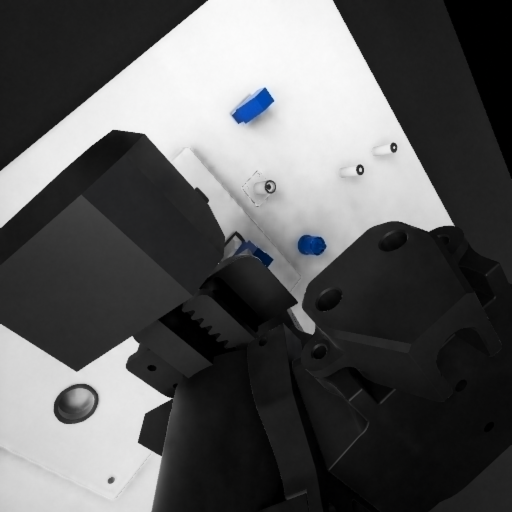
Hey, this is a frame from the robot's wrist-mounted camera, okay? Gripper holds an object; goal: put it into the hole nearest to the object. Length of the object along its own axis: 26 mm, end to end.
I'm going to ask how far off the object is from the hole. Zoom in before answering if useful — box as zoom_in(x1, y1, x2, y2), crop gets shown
zoom_in(190, 200, 290, 300)
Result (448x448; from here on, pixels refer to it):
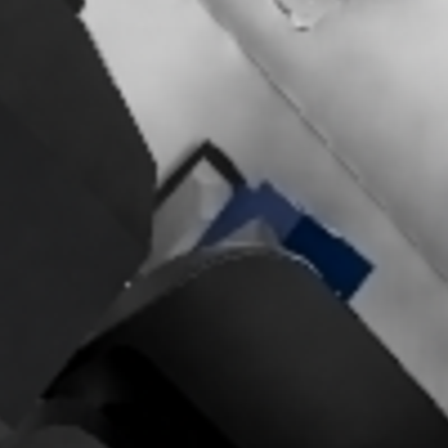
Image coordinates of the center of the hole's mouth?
(186, 227)
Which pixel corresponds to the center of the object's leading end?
(229, 245)
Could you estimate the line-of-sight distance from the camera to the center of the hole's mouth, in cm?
22.2 cm
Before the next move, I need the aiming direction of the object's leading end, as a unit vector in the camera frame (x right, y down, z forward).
[-0.33, -0.30, 0.90]
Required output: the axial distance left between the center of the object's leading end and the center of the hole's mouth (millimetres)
6
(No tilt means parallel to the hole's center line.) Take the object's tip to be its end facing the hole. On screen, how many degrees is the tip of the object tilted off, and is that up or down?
14°, up
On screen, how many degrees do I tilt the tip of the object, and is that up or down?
14°, down
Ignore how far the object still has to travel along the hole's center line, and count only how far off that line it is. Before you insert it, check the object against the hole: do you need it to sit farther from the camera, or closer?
Closer
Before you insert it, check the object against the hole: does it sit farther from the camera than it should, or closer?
Farther
